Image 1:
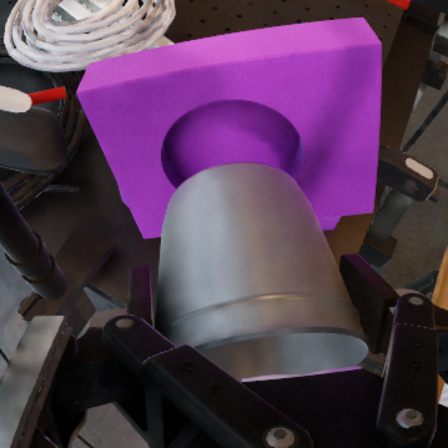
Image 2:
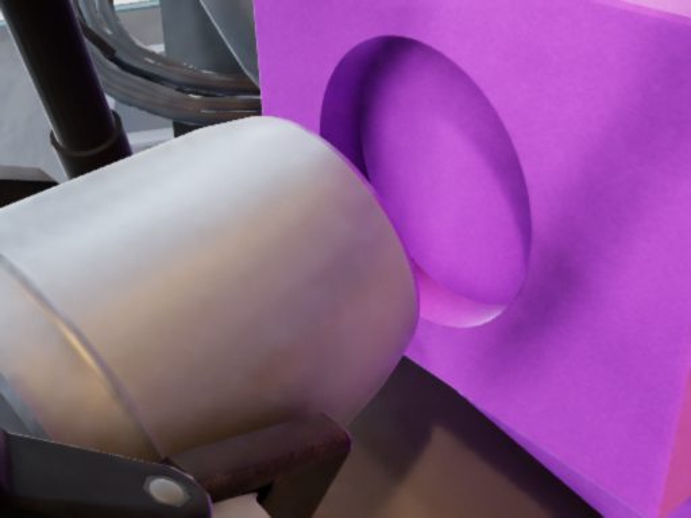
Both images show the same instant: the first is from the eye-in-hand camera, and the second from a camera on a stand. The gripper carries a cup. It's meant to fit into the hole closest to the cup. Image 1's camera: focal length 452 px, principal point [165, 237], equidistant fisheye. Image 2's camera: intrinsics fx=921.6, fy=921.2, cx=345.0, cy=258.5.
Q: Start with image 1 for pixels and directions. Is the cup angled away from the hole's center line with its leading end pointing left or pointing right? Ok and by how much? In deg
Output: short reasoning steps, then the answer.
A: Leading end at [234, 206]
50 mm back along its center line: [252, 315]
If it were straight, that would be at [236, 308]
The difference has a component of 16.8 px right
At about 2.79 px/mm, that's 16.8 / 2.79 = 6.0 mm
Its back end leans asin(6.0 / 50) = 7° that way, so its leading end points left
So: 7° left
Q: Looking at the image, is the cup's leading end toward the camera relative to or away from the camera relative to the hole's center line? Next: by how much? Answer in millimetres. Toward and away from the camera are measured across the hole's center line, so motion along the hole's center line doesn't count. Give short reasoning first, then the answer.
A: Image 1: leading end at [234, 206], hole at [232, 159]
Image 2: leading end at [316, 241], hole at [413, 187]
Let g be the gap along the axis, d the offset away from image 1's camera, and s the offset to the right in image 1
s ≈ 0.1 mm
In image 1 it looks 19.4 mm out along the axis: 0.64 g + 0.77 d = 19.4
In image 2 it looks 2.3 mm across the axis (down is positive): 0.73 d + 0.69 s = 2.3
Solving: g = 26.6 mm, d = 3.1 mm
So: 3.1 mm away
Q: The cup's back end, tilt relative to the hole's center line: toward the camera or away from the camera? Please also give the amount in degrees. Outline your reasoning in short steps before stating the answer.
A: If it were straight, the cup would be seen about 46° from end-on
It's seen about 53° from end-on
Its back end leans 53 - 46 = 7° away from the camera, so its leading end points toward the camera
So: 7° away
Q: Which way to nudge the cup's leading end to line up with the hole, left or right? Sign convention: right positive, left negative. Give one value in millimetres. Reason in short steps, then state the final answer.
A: Leading end at [234, 206], hole at [232, 159]
Gap along the axis ≈ 26.7 mm
Pushed straight in, it lands at [232, 164]
Its miss has a component of 0.3 px right
Scale that way ≈ 2.17 px/mm
Offset = 0.3 / 2.17 = 0.1 mm
So: -0.1
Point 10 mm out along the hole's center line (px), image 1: [232, 174]
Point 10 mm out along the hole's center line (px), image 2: [379, 202]
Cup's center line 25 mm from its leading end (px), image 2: [222, 306]
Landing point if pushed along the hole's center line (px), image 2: [412, 199]
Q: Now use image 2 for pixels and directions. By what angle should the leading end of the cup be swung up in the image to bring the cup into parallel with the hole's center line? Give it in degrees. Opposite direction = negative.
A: -10
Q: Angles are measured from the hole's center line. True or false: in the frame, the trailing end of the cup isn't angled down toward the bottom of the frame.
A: False
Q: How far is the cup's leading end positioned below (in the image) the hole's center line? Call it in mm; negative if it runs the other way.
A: 2.2
